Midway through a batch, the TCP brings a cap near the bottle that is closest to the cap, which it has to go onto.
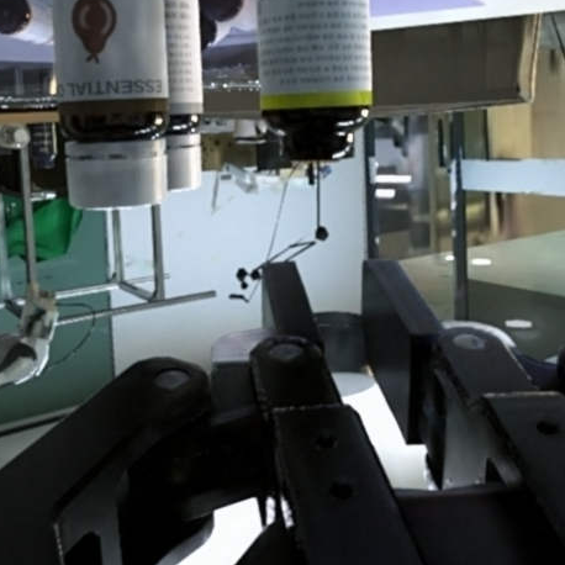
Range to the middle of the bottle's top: 16.9 cm
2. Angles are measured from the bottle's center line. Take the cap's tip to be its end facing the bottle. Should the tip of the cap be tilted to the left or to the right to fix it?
The tip should be tilted to the right.
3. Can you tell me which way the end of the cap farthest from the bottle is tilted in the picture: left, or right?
Right
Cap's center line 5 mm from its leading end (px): (325, 348)
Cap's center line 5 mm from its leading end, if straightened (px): (323, 348)
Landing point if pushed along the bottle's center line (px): (316, 156)
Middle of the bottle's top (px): (317, 158)
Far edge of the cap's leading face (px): (325, 341)
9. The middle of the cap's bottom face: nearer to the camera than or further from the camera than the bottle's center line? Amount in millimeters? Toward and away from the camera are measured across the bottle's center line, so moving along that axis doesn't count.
Hard to tell from this view: probably between 5 mm further and 22 mm further. I'd look again from closer, or from another side.
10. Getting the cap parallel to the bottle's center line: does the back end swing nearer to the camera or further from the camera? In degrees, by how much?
Further, 35.1°
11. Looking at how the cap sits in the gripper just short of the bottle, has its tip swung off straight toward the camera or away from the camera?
Its tip has swung 35.1° away from the camera.
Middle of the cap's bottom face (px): (323, 327)
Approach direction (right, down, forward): [-0.04, -1.00, -0.08]
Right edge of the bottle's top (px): (355, 156)
